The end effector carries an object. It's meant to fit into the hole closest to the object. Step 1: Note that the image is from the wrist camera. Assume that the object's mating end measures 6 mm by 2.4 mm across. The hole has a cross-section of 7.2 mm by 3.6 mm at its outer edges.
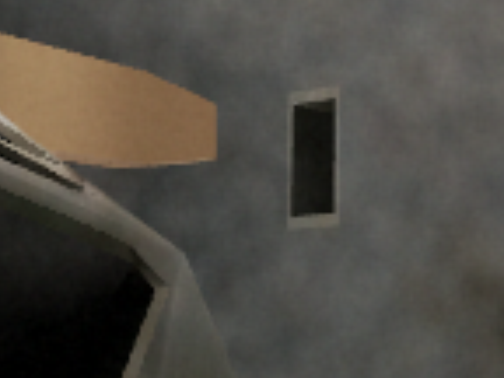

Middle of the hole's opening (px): [312, 157]
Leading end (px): [201, 133]
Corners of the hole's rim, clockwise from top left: [292, 104], [335, 98], [334, 213], [291, 217]
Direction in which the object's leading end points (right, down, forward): [0.75, 0.25, 0.62]
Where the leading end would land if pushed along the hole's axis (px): [346, 163]
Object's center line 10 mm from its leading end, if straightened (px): [75, 108]
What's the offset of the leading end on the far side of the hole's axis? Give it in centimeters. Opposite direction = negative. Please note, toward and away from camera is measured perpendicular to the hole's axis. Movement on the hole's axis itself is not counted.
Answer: -0.29
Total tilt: 1 degree
